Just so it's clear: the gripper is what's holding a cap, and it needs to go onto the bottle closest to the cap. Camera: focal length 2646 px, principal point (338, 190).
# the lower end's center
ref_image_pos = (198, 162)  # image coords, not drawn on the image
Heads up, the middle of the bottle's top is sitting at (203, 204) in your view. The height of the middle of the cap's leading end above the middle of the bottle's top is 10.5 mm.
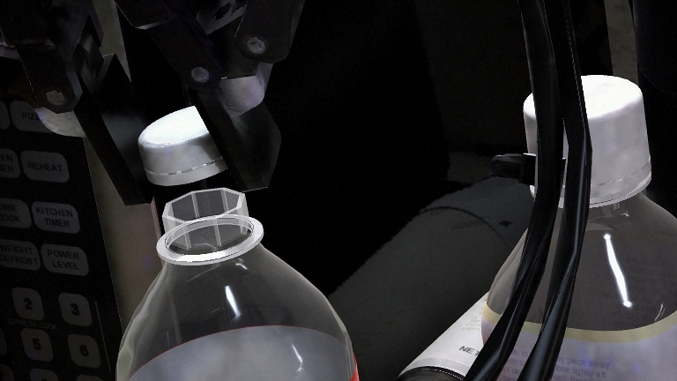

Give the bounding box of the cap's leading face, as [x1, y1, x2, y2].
[148, 139, 249, 186]

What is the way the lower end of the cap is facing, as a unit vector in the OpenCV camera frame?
[0.29, 0.89, 0.36]

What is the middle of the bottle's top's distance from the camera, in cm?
70.5 cm

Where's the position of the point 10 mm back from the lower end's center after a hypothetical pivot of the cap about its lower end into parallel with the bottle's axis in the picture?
(192, 128)

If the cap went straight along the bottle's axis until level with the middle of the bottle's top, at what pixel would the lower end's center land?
(205, 198)

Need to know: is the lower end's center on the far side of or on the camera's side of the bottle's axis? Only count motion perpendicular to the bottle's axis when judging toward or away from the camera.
Far side

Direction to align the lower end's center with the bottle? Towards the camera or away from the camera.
Towards

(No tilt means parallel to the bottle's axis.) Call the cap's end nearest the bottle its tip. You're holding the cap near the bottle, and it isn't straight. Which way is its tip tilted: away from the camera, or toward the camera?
toward

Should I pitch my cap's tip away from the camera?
Yes.

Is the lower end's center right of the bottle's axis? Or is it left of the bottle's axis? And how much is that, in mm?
1.0 mm right

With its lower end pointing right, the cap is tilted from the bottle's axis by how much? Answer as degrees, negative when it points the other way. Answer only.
7.5

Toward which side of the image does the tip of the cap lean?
Right
